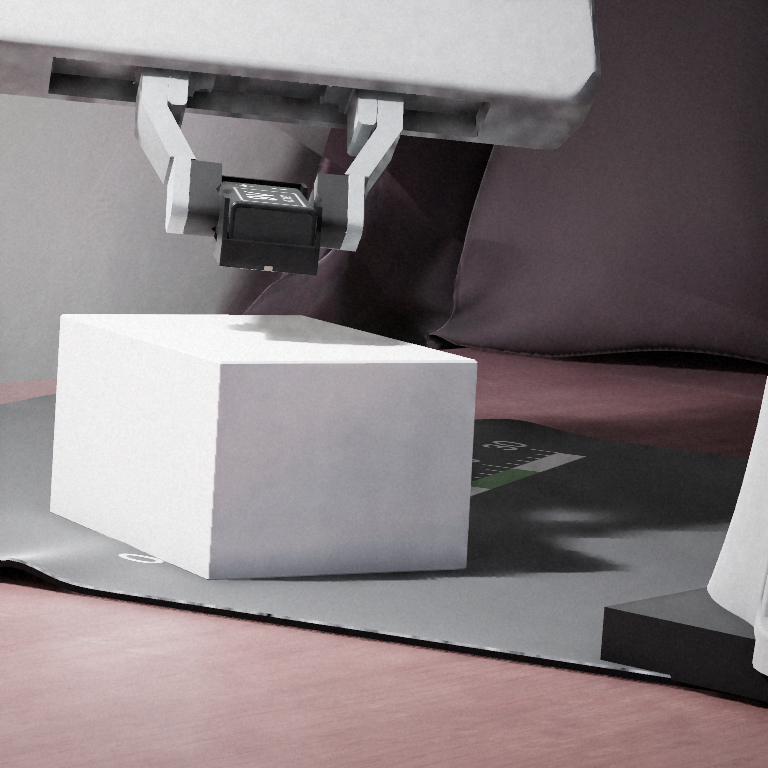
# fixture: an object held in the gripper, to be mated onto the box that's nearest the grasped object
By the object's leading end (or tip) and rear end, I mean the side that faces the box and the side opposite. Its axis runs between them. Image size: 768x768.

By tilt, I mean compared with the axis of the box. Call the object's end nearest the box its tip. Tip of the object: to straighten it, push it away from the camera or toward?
Toward
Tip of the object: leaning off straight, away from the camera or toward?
Away
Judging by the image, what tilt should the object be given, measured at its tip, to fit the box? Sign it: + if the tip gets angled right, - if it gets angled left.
2.6°
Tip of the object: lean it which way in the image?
Right
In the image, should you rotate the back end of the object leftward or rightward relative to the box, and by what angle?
Leftward, 2.6°
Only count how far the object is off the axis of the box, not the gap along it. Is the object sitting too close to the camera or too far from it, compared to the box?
Too far
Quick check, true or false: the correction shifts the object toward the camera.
True
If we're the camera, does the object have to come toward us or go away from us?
toward us
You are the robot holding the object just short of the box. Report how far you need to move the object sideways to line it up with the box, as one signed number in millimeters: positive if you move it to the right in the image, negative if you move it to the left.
+2.9 mm
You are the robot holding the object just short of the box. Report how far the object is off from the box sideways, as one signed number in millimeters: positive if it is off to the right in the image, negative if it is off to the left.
-2.9 mm
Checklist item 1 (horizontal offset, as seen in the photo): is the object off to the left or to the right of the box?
Left
